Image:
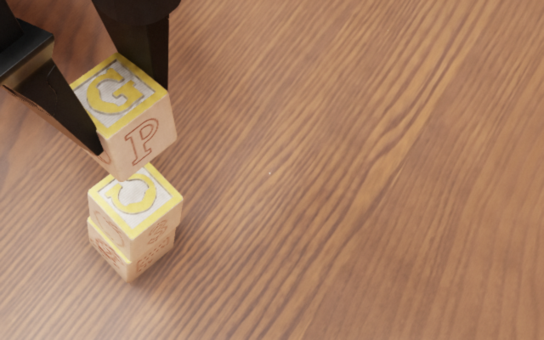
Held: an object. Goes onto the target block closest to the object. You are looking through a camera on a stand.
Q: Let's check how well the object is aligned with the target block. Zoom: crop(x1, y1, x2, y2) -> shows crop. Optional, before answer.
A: crop(20, 80, 240, 300)
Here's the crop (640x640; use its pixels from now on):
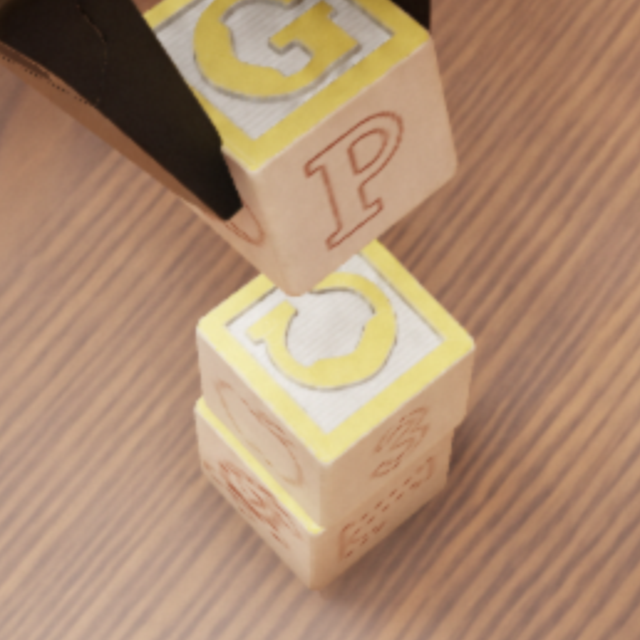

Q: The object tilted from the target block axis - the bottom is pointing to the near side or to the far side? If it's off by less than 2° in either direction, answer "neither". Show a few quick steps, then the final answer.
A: If it were straight, the object would be seen about 28° from end-on
It's seen about 37° from end-on
Its back end leans 37 - 28 = 9° to the far side, so its bottom points to the near side
=> near side

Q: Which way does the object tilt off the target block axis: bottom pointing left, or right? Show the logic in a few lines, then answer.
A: Bottom at [309, 174]
20 mm back along its center line: [282, 86]
If it were straight, that would be at [308, 103]
The difference has a component of 26.3 px left
At about 7.85 px/mm, that's 26.3 / 7.85 = 3.4 mm
Its back end leans asin(3.4 / 20) = 10° that way, so its bottom points right
=> right

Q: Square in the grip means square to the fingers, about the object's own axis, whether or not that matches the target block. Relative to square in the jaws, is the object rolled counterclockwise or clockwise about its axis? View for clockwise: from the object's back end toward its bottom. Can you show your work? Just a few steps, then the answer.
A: Across its bottom, its midline runs from [223, 240] to [392, 111]
Square in the fingers, that would run from [230, 245] to [385, 106]
So it's rolled about 5° clockwise
=> clockwise

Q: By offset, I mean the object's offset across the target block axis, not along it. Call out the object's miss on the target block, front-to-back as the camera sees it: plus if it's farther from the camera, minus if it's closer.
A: +9.1 mm

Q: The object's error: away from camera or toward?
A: Away from the camera.

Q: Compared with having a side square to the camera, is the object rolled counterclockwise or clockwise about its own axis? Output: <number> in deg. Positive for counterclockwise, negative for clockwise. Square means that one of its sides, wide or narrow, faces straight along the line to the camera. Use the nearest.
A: 27
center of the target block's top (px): [336, 334]
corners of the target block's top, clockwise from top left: [189, 324], [347, 206], [481, 343], [325, 469]
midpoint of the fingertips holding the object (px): [314, 109]
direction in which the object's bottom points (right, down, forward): [0.02, 0.55, 0.84]
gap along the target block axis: 33.5 mm
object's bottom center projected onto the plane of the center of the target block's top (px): [310, 278]
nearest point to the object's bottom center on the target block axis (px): [338, 234]
